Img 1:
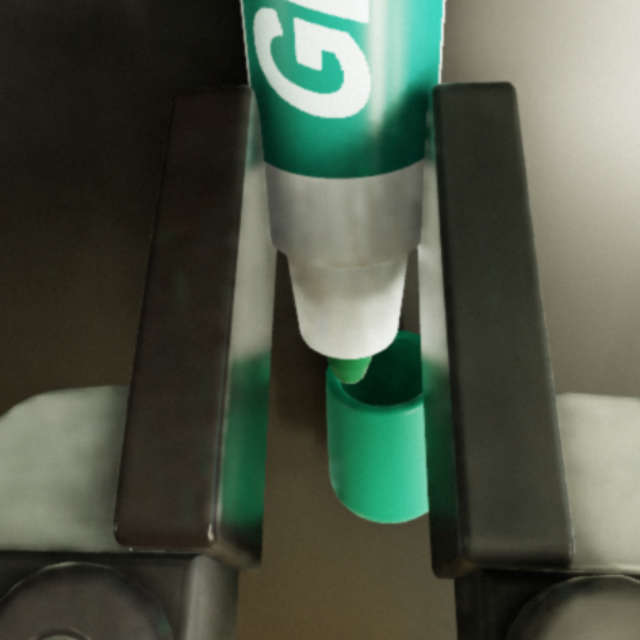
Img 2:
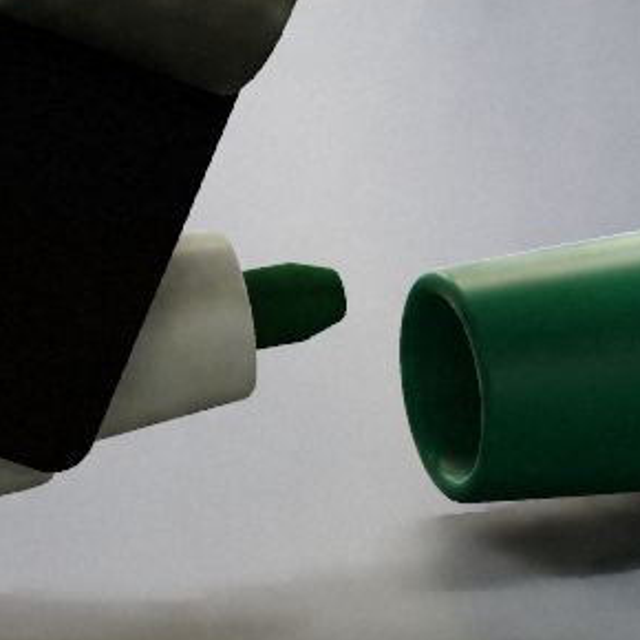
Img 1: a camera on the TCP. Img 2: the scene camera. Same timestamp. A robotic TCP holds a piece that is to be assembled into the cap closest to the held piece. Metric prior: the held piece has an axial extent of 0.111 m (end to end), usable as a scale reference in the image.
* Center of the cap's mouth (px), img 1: (385, 369)
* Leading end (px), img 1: (349, 376)
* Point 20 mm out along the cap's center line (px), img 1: (370, 251)
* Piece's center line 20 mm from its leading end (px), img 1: (346, 232)
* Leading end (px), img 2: (341, 293)
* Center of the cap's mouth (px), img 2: (443, 387)
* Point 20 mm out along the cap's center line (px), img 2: (158, 429)
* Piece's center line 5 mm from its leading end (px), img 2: (267, 307)
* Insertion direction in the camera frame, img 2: [0.93, -0.15, 0.35]
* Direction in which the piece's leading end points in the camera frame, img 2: [0.95, -0.19, 0.23]
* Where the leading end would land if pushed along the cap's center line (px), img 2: (461, 276)
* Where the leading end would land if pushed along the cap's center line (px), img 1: (357, 421)
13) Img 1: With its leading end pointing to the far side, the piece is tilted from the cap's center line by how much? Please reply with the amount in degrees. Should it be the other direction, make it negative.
-4
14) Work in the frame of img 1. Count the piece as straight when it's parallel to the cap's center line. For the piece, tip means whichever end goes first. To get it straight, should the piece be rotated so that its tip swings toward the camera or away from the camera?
Away from the camera
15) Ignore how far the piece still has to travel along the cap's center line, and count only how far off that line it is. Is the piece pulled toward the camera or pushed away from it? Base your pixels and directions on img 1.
pulled
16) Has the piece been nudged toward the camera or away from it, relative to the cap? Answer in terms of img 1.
Toward it
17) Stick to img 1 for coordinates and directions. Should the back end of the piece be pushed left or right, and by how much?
Left, 6°
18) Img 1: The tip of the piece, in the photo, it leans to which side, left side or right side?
left
